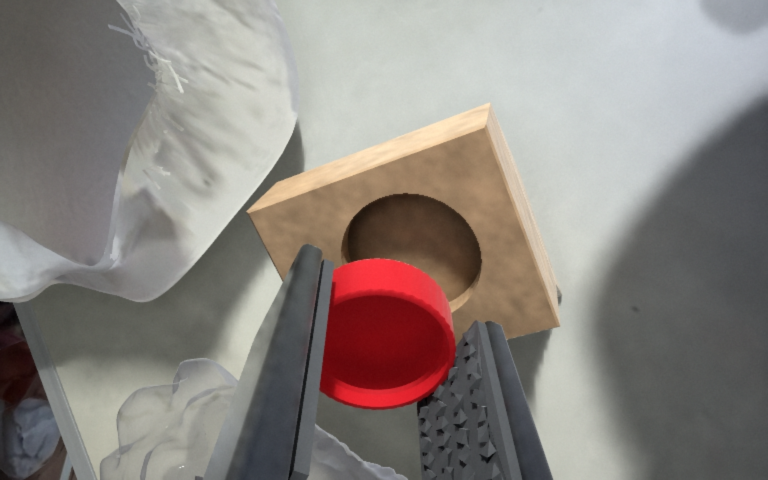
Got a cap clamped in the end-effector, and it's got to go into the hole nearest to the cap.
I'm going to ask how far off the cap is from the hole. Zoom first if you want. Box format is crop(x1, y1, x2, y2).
crop(250, 100, 620, 470)
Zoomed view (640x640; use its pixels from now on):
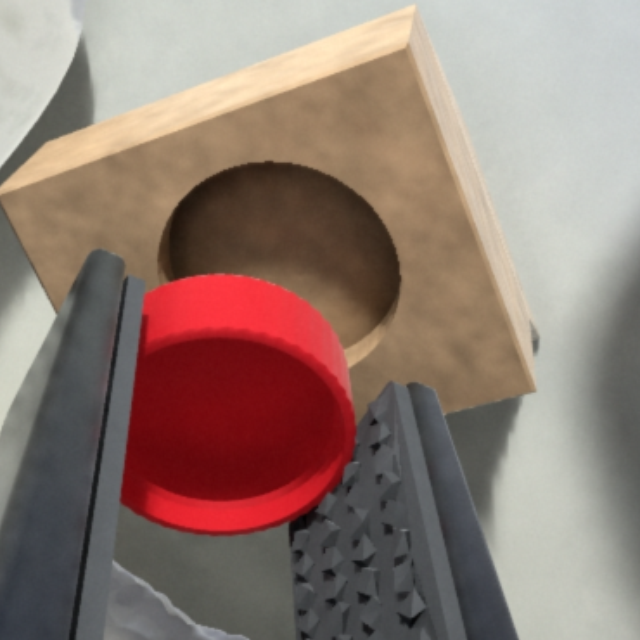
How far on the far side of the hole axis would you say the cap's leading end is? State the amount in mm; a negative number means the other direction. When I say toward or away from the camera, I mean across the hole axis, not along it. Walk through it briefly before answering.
Leading end at [220, 375], hole at [276, 277]
Gap along the axis ≈ 31.7 mm
Pushed straight in, it lands at [264, 263]
Its miss has a component of 8.5 px toward the camera
Scale that way ≈ 6.11 px/mm
Offset = 8.5 / 6.11 = 1.4 mm
Final answer: -1.4
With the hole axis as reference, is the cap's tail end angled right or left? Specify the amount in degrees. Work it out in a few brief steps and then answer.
Leading end at [220, 375]
10 mm back along its center line: [219, 430]
If it were straight, that would be at [202, 421]
The difference has a component of 19.3 px right
At about 8.95 px/mm, that's 19.3 / 8.95 = 2.2 mm
Its tail end leans asin(2.2 / 10) = 13° that way, so its leading end points left
Final answer: Right, 13°
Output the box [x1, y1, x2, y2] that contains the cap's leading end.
[94, 268, 347, 470]
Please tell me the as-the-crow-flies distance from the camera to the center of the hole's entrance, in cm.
16.1 cm
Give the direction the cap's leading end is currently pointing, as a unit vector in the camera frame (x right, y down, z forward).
[0.00, -0.51, 0.86]
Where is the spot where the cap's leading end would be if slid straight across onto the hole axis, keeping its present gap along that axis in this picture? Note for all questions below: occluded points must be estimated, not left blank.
[235, 391]
